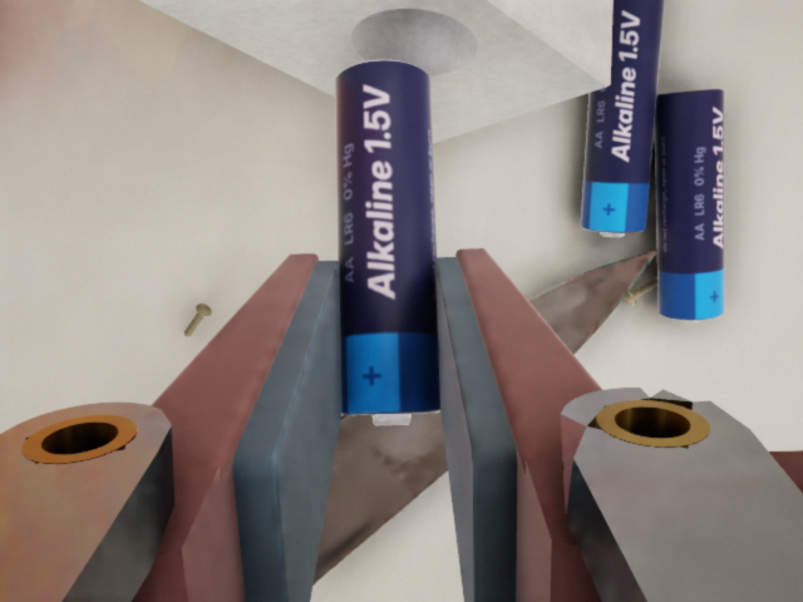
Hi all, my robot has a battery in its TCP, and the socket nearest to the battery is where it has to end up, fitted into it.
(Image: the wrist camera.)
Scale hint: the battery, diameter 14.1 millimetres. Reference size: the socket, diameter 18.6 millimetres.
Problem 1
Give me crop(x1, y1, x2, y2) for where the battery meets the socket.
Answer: crop(120, 0, 620, 500)
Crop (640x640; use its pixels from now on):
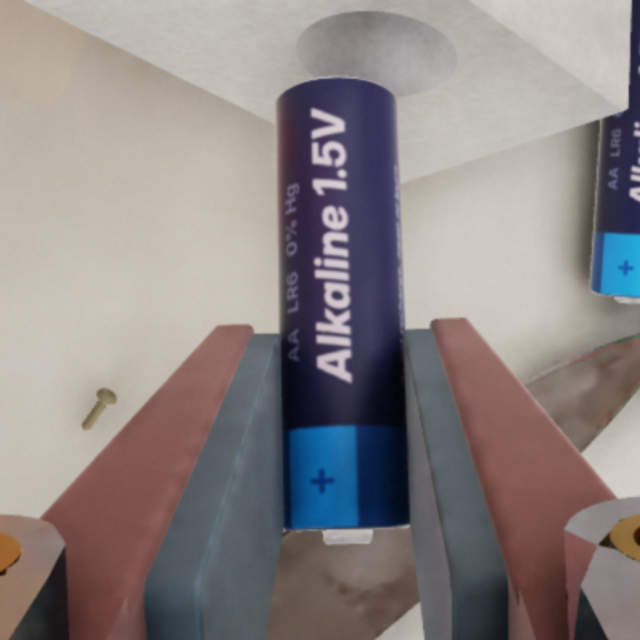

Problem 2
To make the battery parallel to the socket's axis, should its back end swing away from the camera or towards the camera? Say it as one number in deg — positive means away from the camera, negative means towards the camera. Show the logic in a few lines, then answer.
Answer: If it were straight, the battery would be seen about 62° from end-on
It's seen about 66° from end-on
Its back end leans 66 - 62 = 4° away from the camera, so its leading end points towards the camera
Answer: -4

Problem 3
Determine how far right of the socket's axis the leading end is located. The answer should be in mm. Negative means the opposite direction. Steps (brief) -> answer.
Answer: Leading end at [336, 101], socket at [376, 57]
Gap along the axis ≈ 5.6 mm
Pushed straight in, it lands at [340, 57]
Its miss has a component of 36.2 px left
Scale that way ≈ 8.65 px/mm
Offset = 36.2 / 8.65 = 4.2 mm
Answer: -4.2

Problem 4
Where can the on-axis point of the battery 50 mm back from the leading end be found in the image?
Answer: [347, 540]

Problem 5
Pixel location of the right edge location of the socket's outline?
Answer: [456, 65]

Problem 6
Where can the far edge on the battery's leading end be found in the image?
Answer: [334, 126]

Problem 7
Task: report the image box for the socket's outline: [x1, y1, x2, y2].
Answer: [296, 10, 457, 97]

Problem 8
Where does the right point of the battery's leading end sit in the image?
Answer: [397, 101]

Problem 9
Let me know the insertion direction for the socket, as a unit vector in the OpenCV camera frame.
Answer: [0.08, -0.97, 0.21]

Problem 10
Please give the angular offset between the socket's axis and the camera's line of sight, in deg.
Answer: 60°
